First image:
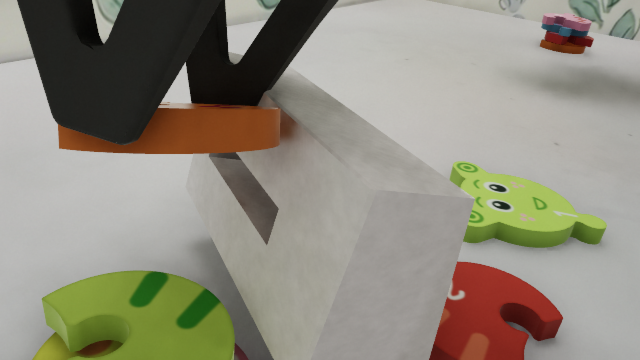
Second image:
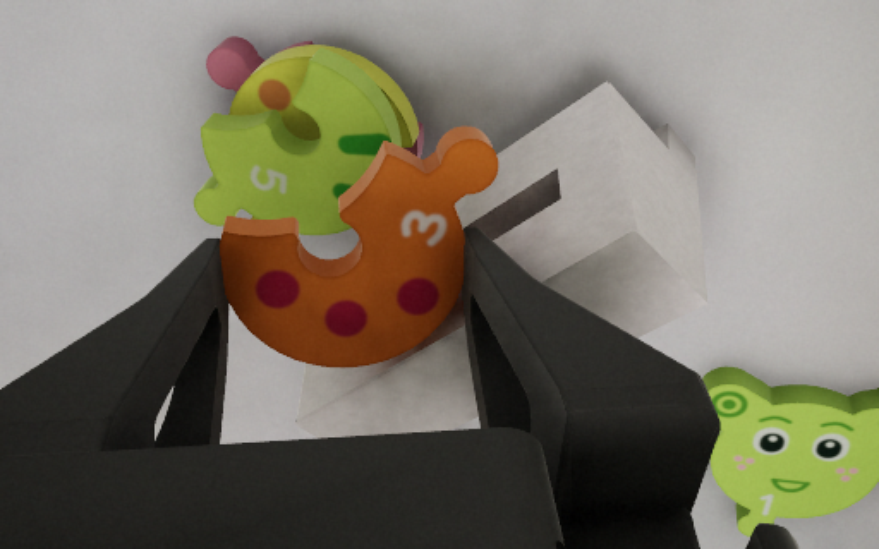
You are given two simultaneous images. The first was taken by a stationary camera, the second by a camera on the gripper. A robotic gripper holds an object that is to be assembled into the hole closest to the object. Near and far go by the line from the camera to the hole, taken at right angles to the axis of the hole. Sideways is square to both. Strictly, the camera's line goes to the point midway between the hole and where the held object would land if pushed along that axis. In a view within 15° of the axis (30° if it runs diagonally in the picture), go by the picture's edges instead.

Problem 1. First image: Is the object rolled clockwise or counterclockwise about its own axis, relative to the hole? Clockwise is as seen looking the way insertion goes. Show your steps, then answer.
Across its leading end, its midline runs from [274, 141] to [275, 107]
Matched to the hole, that would run from [272, 139] to [276, 108]
So it's rolled about 18° counterclockwise
So: Counterclockwise
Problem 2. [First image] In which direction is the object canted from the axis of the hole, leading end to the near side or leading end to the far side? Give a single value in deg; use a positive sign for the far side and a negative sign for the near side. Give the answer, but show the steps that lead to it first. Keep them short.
Leading end at [274, 124]
20 mm back along its center line: [188, 123]
If it were straight, that would be at [192, 111]
The difference has a component of 4.4 px to the far side
At about 1.42 px/mm, that's 4.4 / 1.42 = 3.1 mm
Its rear end leans asin(3.1 / 20) = 9° that way, so its leading end points to the near side
So: -9
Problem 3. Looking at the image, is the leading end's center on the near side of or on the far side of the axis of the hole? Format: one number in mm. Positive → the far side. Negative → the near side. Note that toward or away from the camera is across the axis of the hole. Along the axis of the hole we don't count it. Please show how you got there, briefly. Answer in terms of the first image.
The first image: leading end at [274, 124], hole at [238, 178]
The second image: leading end at [415, 335], hole at [468, 239]
Let g be the gap along the axis, d the offset away from the first image's camera, and s the offset downward in the first image
s ≈ -14.7 mm
In the first image it looks -7.3 mm out along the axis: 0.92 g + 0.39 d + 0.02 s = -7.3
In the second image it looks 23.0 mm across the axis (down is positive): -0.99 d - 0.17 s = 23.0
Solving: g = 1.2 mm, d = -20.7 mm
So: -20.7
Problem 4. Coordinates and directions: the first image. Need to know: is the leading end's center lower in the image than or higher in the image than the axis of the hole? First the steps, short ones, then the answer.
Leading end at [274, 124], hole at [238, 178]
Gap along the axis ≈ 1.3 mm
Pushed straight in, it lands at [279, 125]
Its miss has a component of 57.7 px toward the top of the picture
Scale that way ≈ 3.92 px/mm
Offset = 57.7 / 3.92 = 14.7 mm
So: Higher
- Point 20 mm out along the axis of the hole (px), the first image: [164, 172]
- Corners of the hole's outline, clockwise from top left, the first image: [216, 126], [278, 208], [267, 245], [208, 156]
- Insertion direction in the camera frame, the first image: [0.84, 0.08, 0.53]
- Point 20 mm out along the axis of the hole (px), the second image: [407, 188]
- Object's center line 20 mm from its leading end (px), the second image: [358, 270]
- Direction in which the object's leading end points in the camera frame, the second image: [0.58, 0.69, 0.43]
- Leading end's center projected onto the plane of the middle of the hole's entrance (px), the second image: [419, 338]
